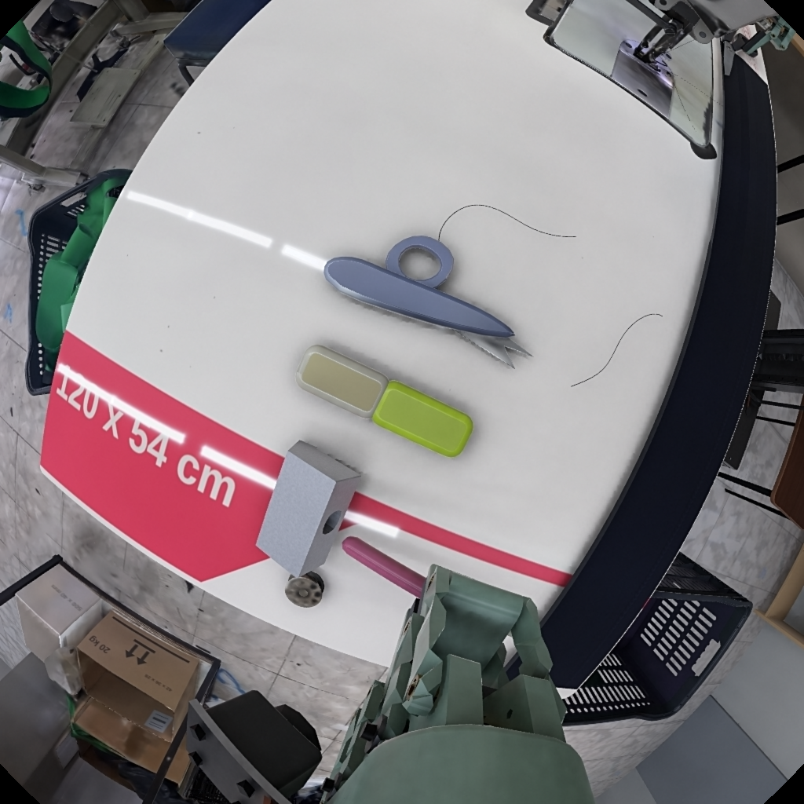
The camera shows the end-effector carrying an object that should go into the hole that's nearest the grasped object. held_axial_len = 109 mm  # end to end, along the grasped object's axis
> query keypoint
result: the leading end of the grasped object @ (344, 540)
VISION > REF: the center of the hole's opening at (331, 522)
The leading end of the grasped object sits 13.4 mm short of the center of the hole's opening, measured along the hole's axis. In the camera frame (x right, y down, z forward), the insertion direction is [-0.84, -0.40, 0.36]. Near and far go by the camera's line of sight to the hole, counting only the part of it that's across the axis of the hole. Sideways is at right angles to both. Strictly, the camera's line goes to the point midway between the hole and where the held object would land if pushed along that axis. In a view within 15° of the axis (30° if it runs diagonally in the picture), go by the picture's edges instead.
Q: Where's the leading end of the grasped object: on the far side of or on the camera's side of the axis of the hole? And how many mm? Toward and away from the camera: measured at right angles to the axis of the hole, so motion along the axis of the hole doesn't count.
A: 4.5 mm to the camera's side
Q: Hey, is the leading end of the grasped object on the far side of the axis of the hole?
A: no
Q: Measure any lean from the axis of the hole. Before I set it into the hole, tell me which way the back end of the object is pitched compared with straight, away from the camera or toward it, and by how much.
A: Toward the camera by 7°
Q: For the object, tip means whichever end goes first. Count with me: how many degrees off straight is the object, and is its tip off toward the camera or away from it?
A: 7 degrees, away from the camera.
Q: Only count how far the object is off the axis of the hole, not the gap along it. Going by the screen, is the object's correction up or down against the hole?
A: The correction is up on the screen.
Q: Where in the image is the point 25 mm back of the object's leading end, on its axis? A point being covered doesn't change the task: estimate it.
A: (382, 564)
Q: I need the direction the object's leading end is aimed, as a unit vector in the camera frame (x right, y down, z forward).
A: [-0.82, -0.33, 0.46]
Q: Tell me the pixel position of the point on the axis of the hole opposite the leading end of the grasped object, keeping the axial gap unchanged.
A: (351, 535)
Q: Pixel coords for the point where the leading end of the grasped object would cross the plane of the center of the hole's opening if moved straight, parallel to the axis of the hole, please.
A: (325, 527)
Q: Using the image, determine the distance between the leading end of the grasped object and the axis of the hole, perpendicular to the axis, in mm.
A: 6.3
